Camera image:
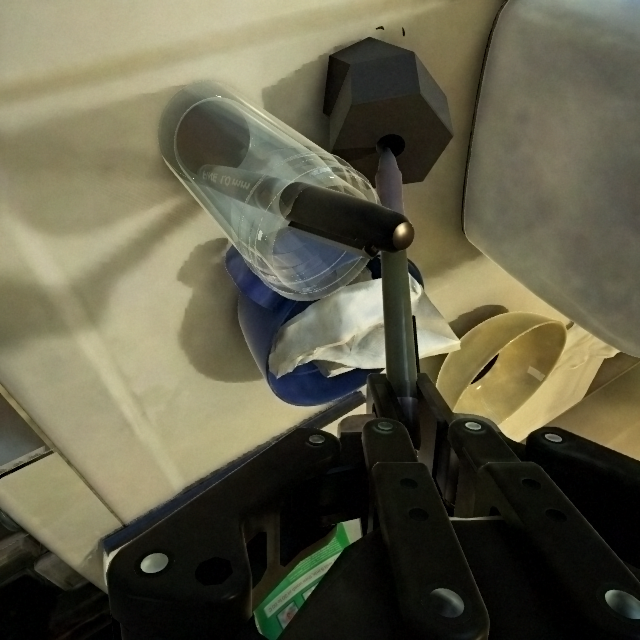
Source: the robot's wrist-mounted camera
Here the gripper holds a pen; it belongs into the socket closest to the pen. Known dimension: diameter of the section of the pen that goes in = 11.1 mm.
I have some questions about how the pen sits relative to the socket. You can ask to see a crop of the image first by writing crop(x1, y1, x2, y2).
crop(330, 100, 450, 220)
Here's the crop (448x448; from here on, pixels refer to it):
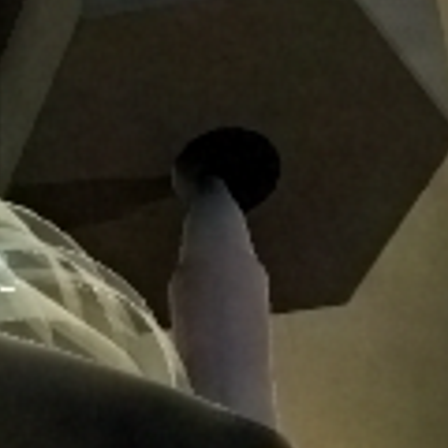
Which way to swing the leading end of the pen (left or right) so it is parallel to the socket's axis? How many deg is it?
left, 1°
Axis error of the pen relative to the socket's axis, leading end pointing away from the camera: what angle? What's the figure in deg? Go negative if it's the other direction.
-3
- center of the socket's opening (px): (226, 173)
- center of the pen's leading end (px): (211, 184)
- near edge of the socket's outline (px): (222, 127)
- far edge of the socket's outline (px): (229, 216)
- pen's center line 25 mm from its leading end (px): (222, 346)
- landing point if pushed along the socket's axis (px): (210, 174)
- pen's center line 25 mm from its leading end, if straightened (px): (224, 336)
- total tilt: 4°
